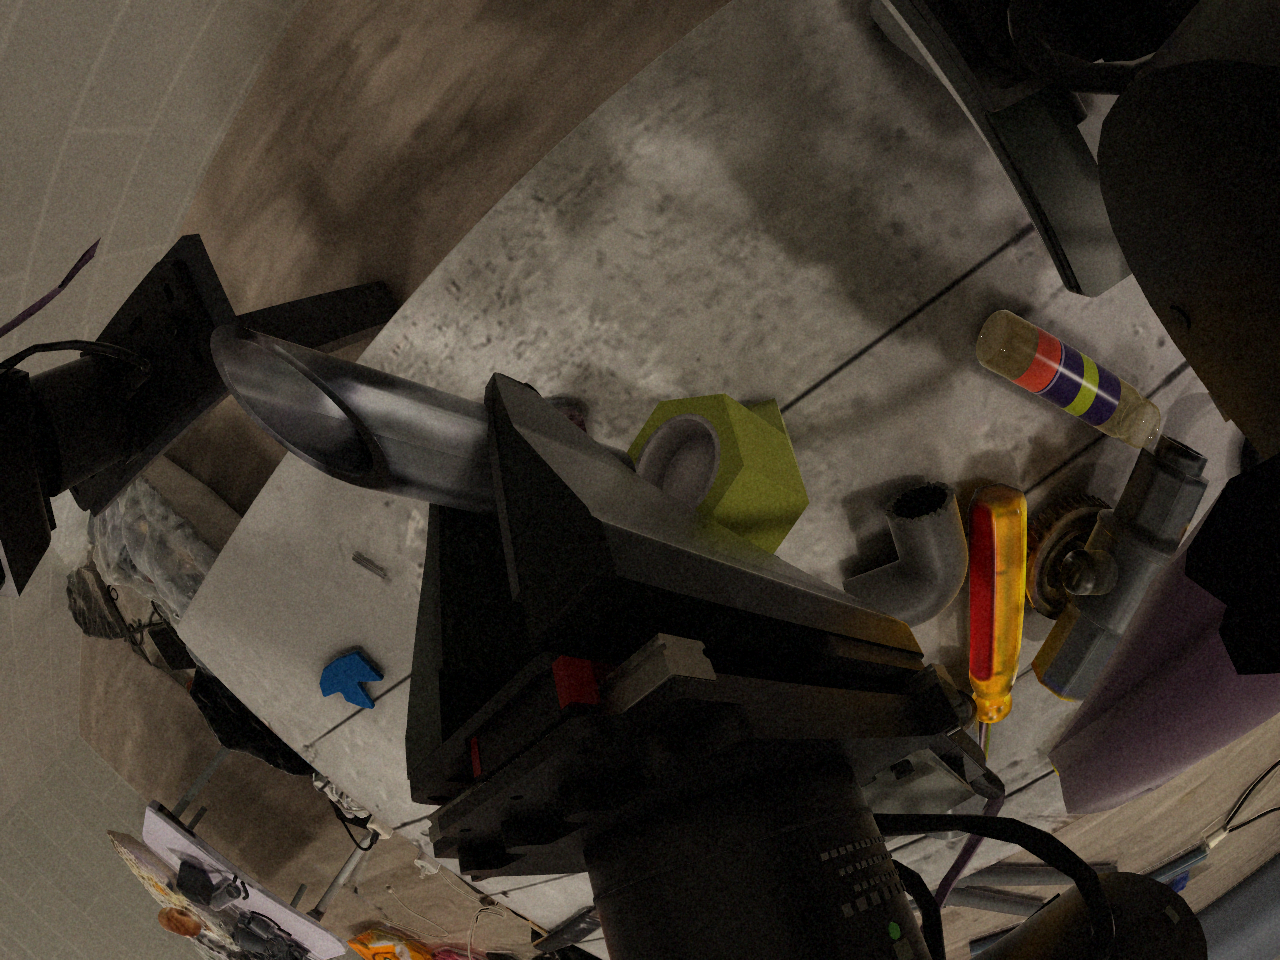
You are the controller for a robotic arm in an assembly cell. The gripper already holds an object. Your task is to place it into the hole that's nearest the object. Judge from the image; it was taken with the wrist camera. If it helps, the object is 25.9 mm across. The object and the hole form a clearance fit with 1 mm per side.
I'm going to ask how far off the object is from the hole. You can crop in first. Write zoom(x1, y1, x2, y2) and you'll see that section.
zoom(180, 150, 750, 720)
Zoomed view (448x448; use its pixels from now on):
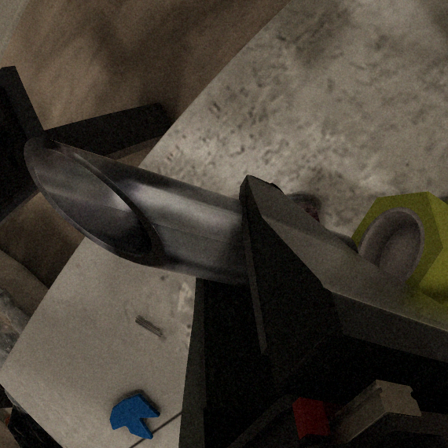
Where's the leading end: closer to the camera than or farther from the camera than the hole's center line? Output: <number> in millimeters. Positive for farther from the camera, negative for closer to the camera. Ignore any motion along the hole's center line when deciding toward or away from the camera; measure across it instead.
15.4
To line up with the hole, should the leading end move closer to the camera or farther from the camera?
Closer
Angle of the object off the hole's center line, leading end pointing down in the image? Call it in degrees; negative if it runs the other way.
-5.9
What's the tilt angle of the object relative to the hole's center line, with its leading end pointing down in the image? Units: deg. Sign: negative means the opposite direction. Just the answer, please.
-5.9
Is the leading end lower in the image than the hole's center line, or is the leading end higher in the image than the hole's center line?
Lower
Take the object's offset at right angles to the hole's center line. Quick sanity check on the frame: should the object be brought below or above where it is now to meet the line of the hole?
Above
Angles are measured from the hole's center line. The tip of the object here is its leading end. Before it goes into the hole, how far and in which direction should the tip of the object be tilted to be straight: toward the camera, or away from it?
2.0° toward the camera
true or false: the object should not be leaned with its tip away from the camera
true
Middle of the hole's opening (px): [388, 249]
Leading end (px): [334, 268]
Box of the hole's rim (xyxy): [358, 211, 420, 288]
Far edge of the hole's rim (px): [363, 239]
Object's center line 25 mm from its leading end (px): [277, 253]
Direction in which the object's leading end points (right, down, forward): [0.71, 0.21, 0.68]
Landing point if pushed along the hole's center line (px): [345, 273]
